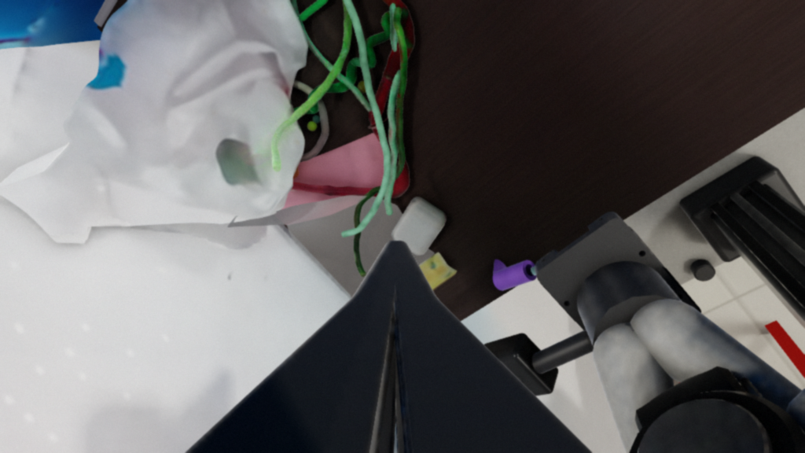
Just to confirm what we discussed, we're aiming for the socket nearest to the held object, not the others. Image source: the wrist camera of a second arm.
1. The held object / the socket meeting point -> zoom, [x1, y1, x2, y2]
[480, 210, 580, 310]
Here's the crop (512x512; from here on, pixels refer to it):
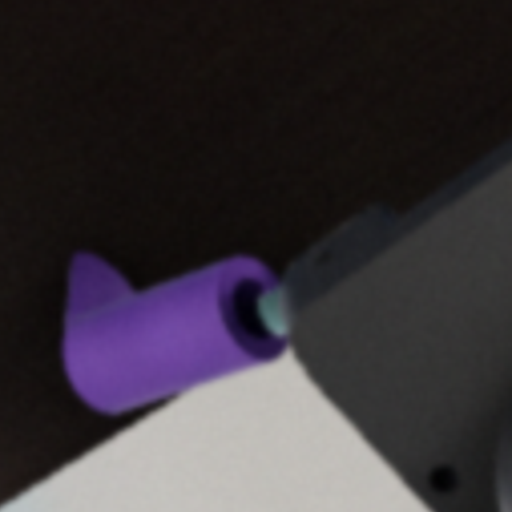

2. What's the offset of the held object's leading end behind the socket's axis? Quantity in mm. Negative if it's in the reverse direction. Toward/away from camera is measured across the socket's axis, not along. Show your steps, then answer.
Leading end at [271, 315], socket at [255, 308]
Gap along the axis ≈ 4.8 mm
Pushed straight in, it lands at [251, 322]
Its miss has a component of 8.7 px toward the viewer
Scale that way ≈ 3.52 px/mm
Offset = 8.7 / 3.52 = 2.5 mm
Answer: -2.5

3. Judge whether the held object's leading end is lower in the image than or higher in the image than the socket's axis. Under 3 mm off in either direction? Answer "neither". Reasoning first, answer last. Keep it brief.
Leading end at [271, 315], socket at [255, 308]
Gap along the axis ≈ 4.8 mm
Pushed straight in, it lands at [251, 322]
Its miss has a component of 12.4 px toward the bottom of the picture
Scale that way ≈ 5.58 px/mm
Offset = 12.4 / 5.58 = 2.2 mm
Answer: neither
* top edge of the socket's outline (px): [243, 277]
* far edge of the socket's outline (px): [274, 301]
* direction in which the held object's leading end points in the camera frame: [-0.64, 0.47, 0.60]
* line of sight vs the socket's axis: 51°
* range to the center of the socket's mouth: 46.3 cm
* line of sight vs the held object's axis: 63°
